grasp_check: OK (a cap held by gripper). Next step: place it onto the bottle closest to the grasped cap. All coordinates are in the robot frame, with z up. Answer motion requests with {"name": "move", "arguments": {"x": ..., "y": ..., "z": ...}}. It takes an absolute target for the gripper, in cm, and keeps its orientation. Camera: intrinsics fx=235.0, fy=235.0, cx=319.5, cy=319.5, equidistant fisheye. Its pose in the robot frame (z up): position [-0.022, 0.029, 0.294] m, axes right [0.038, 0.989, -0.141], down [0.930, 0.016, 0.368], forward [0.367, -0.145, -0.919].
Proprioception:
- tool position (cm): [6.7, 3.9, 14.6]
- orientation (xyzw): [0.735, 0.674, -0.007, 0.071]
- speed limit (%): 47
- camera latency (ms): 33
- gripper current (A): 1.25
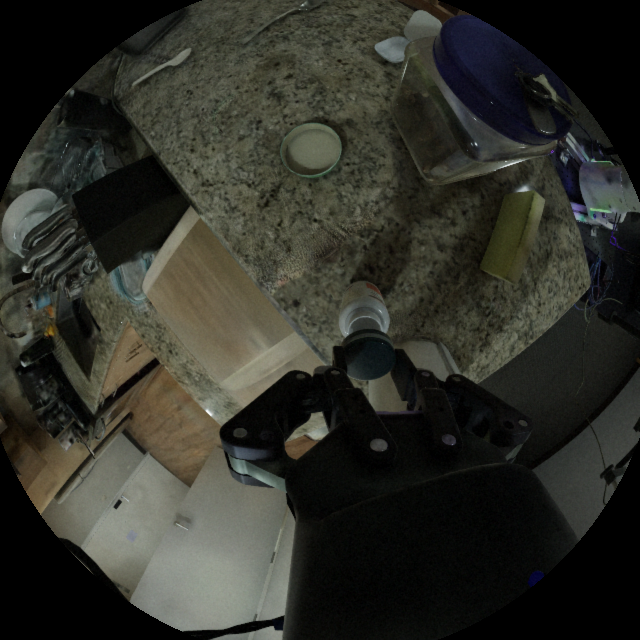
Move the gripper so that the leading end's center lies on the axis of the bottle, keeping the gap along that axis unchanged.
{"name": "move", "arguments": {"x": 7.0, "y": 3.9, "z": 14.6}}
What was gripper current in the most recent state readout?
1.25 A
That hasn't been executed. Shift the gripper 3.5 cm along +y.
{"name": "move", "arguments": {"x": 6.7, "y": 7.4, "z": 14.6}}
